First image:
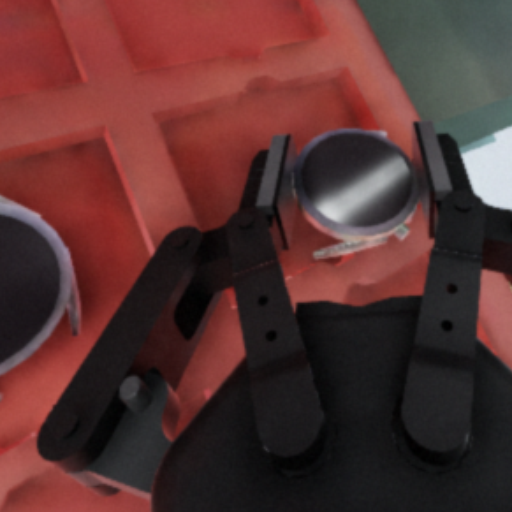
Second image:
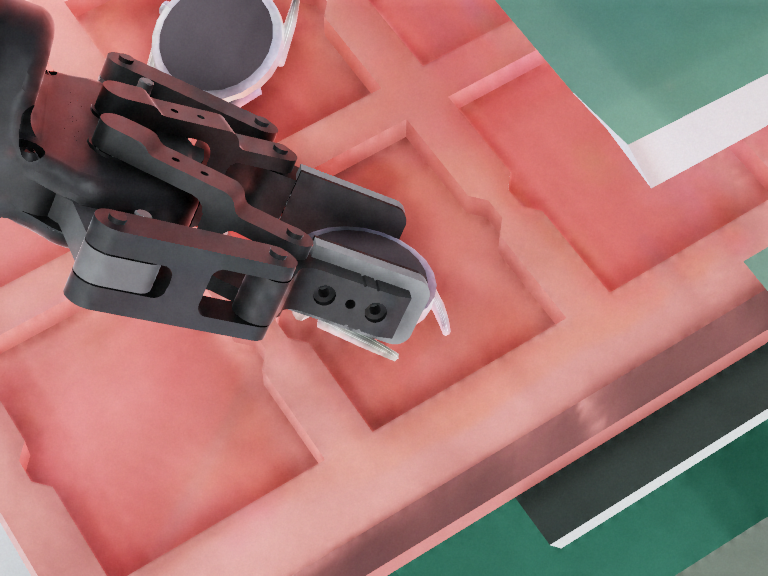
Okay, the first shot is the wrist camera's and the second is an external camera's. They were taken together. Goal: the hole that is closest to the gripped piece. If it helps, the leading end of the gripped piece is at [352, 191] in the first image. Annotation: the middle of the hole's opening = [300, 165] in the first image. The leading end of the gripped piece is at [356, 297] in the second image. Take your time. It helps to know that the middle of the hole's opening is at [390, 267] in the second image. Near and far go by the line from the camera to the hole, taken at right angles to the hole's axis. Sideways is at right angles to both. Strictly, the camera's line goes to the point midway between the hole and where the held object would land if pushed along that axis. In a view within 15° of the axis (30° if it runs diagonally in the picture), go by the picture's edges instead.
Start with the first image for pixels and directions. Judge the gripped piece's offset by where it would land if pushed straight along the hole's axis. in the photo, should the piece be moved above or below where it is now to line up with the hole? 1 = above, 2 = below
1

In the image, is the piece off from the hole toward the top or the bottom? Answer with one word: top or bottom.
bottom

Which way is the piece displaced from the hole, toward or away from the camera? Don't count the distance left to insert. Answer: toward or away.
away

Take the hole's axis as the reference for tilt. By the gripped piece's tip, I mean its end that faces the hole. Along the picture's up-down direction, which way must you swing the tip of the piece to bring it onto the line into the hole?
Upward

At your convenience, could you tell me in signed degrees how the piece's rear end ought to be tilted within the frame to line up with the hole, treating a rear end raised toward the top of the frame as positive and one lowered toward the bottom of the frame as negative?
-22.8°

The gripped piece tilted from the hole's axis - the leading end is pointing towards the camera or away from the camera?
Away

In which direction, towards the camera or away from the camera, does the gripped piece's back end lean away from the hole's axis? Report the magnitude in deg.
7.4 degrees towards
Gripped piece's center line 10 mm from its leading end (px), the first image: [356, 177]
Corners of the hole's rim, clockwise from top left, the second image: [207, 223], [417, 112], [578, 312], [360, 439]
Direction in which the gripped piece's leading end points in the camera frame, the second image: [-0.20, 0.76, 0.61]
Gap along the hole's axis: 11.8 mm
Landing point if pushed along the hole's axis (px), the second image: [356, 315]
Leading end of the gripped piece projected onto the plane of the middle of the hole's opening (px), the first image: [338, 200]
